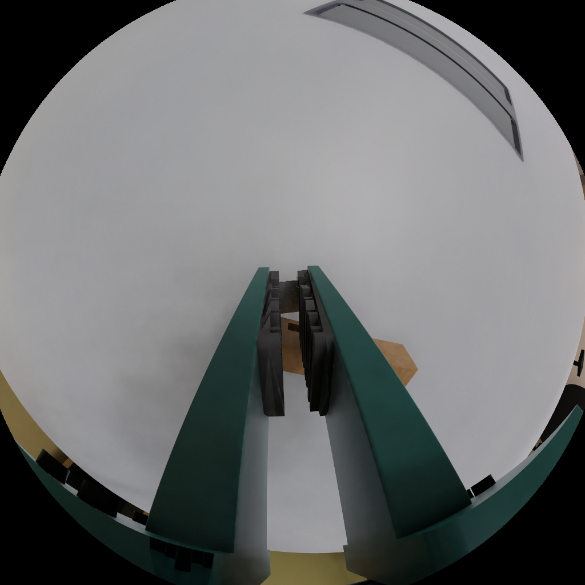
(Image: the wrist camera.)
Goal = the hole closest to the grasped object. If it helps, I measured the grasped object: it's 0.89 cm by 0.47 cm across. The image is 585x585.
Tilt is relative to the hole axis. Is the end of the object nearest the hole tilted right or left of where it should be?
right
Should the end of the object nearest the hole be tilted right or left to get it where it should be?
left
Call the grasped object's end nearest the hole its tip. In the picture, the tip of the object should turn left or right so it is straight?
left
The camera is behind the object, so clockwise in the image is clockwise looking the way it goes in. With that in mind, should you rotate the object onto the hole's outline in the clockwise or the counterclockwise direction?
Rotate it in the clockwise direction.
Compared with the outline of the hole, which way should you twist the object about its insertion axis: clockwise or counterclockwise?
Twist it clockwise.
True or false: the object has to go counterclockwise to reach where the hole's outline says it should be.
False.
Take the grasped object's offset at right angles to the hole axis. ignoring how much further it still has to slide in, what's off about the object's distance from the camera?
it's too close
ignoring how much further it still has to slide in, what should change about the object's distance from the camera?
make it farther
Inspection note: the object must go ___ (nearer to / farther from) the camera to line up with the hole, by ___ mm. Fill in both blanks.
Farther from, 1.8 mm
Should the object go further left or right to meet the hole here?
right
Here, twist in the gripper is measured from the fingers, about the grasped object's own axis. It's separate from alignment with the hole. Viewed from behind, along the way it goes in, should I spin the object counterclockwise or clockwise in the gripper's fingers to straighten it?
clockwise
